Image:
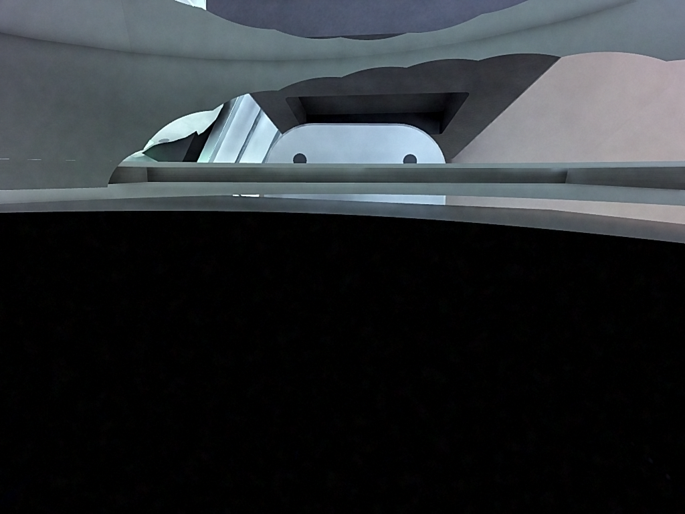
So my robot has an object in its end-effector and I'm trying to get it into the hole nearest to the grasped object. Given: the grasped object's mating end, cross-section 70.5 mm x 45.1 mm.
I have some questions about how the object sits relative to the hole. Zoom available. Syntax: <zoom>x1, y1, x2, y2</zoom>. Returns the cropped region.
<zoom>160, 0, 530, 370</zoom>
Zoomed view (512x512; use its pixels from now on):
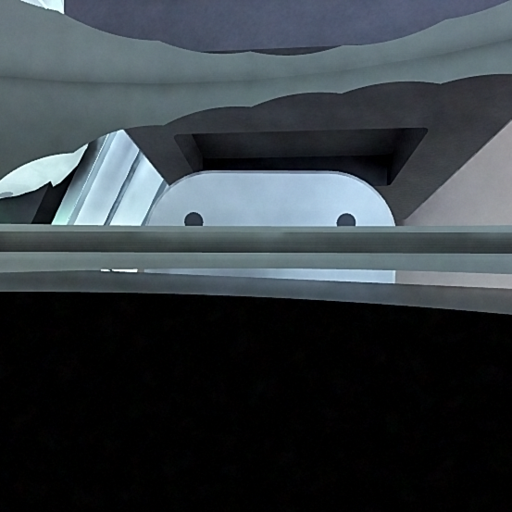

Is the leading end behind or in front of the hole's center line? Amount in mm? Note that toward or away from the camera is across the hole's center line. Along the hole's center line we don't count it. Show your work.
Leading end at [270, 188], hole at [296, 163]
Gap along the axis ≈ 7.9 mm
Pushed straight in, it lands at [270, 164]
Its miss has a component of 0.2 px away from the viewer
Scale that way ≈ 1.18 px/mm
Offset = 0.2 / 1.18 = 0.2 mm
Answer: Behind, 0.2 mm

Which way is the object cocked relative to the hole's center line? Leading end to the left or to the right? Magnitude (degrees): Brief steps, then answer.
Leading end at [270, 188]
20 mm back along its center line: [268, 249]
If it were straight, that would be at [269, 248]
The difference has a component of 0.5 px to the left
At about 2.93 px/mm, that's 0.5 / 2.93 = 0.2 mm
Its back end leans asin(0.2 / 20) = 1° that way, so its leading end points to the right
Answer: Right, 1°

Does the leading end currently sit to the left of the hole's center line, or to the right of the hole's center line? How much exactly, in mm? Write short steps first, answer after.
Leading end at [270, 188], hole at [296, 163]
Gap along the axis ≈ 7.9 mm
Pushed straight in, it lands at [270, 164]
Its miss has a component of 26.0 px to the left
Scale that way ≈ 2.99 px/mm
Offset = 26.0 / 2.99 = 8.7 mm
Answer: Left, 8.7 mm

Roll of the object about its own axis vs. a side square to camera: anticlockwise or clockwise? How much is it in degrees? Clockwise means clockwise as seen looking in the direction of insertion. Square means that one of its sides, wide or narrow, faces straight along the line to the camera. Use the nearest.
0°

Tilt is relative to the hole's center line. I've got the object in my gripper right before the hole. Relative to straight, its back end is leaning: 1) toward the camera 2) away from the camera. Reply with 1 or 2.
2

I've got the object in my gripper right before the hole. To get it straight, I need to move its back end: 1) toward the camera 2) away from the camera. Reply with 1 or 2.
1

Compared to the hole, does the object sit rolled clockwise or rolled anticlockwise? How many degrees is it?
Clockwise, 3°
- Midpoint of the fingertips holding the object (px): [266, 386]
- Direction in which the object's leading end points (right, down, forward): [0.01, -0.99, -0.13]
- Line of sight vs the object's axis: 76°
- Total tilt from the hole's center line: 4°
